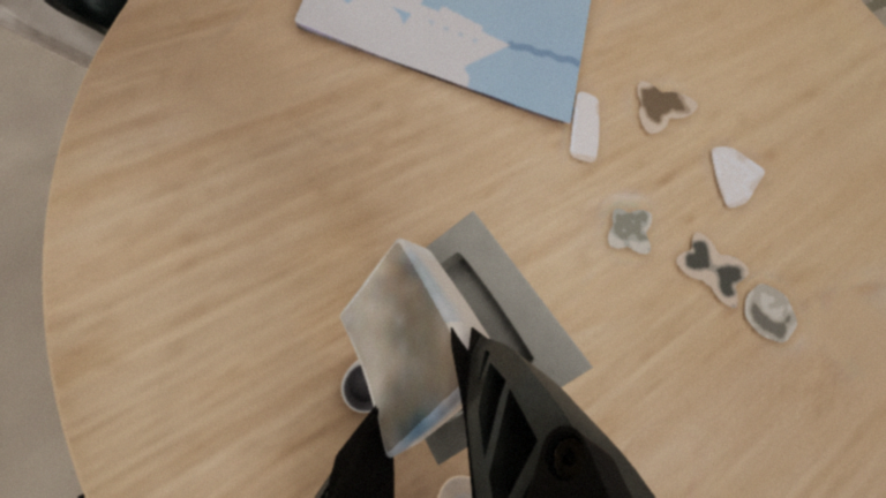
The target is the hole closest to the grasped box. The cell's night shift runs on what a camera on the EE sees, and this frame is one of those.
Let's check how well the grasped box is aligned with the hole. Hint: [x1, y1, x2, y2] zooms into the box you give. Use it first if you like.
[230, 148, 580, 498]
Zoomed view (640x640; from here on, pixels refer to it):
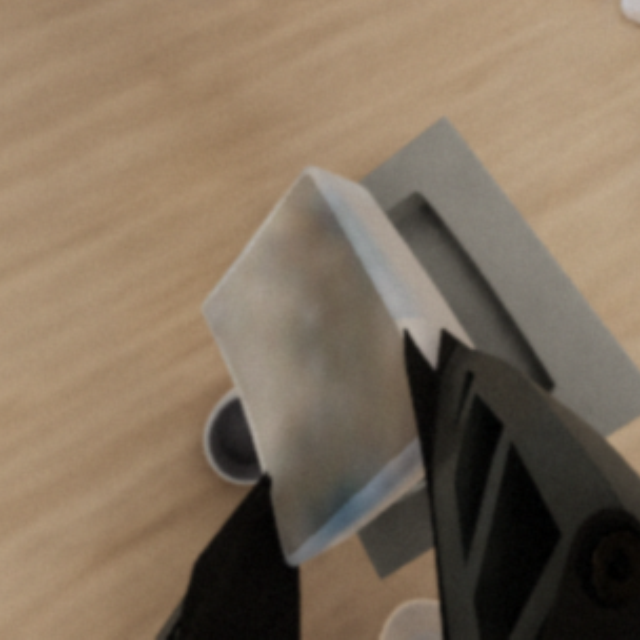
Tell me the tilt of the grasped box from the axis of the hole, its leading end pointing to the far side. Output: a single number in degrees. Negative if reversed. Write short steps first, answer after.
Leading end at [358, 348]
20 mm back along its center line: [299, 350]
If it were straight, that would be at [321, 355]
The difference has a component of 22.6 px to the far side
At about 4.43 px/mm, that's 22.6 / 4.43 = 5.1 mm
Its tail end leans asin(5.1 / 20) = 15° that way, so its leading end points to the near side
Answer: -15
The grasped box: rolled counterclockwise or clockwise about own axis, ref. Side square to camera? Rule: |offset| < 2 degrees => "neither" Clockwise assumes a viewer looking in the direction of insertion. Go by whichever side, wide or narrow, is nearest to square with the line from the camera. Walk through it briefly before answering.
Across its leading end, its midline runs from [304, 247] to [427, 476]
Square to the camera, that would run from [356, 218] to [360, 495]
So it's rolled about 34° counterclockwise
Answer: counterclockwise
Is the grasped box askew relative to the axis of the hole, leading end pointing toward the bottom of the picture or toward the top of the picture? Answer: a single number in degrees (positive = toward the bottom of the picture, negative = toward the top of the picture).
5
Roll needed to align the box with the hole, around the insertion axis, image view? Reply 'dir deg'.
cw 3
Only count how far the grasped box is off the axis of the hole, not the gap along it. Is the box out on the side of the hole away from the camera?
Yes
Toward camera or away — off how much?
5.0 mm away from the camera.
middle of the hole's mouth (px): [407, 338]
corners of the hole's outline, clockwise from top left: [277, 293], [420, 185], [566, 393], [393, 506]
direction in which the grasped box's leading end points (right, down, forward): [0.57, 0.21, 0.80]
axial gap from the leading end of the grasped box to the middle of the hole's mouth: 23.5 mm
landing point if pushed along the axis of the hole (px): [390, 342]
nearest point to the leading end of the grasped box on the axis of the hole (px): [377, 343]
